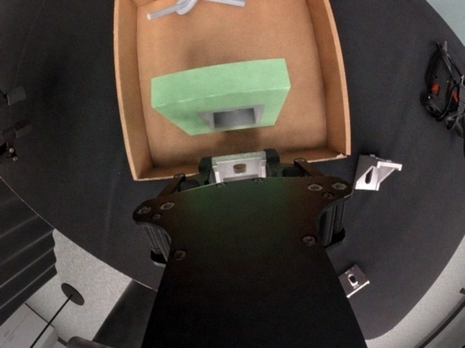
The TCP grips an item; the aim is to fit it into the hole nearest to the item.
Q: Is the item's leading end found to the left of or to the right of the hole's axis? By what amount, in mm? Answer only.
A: Right, 0.5 mm

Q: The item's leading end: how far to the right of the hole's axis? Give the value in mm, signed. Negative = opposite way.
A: +0.5

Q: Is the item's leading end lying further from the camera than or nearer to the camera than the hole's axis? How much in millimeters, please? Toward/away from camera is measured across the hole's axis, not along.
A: Unclear from this view: probably between 5.0 mm nearer and 7.0 mm further. I'd look again from closer, or from another side.

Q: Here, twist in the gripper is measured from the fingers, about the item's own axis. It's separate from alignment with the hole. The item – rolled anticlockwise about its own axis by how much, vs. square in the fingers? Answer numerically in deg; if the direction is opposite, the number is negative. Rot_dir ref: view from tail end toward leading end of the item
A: -1.5

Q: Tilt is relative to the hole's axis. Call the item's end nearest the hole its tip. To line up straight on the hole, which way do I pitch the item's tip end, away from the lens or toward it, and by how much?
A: Toward the lens, 15.4°

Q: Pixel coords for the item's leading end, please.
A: (239, 162)

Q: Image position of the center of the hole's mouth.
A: (233, 119)

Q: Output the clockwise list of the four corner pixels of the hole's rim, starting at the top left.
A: (204, 113), (258, 107), (256, 123), (214, 128)

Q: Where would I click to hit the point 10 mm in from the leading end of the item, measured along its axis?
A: (240, 175)

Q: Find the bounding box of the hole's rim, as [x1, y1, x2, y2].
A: [204, 107, 258, 128]

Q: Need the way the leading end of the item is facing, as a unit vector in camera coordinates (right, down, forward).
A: [-0.11, -0.95, 0.30]

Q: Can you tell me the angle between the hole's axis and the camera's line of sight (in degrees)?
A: 73.4°

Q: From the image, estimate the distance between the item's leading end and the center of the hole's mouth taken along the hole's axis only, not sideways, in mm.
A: 32.9 mm

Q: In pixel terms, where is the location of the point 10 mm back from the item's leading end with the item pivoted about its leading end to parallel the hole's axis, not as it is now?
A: (240, 175)

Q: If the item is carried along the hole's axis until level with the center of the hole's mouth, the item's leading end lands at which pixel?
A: (234, 119)
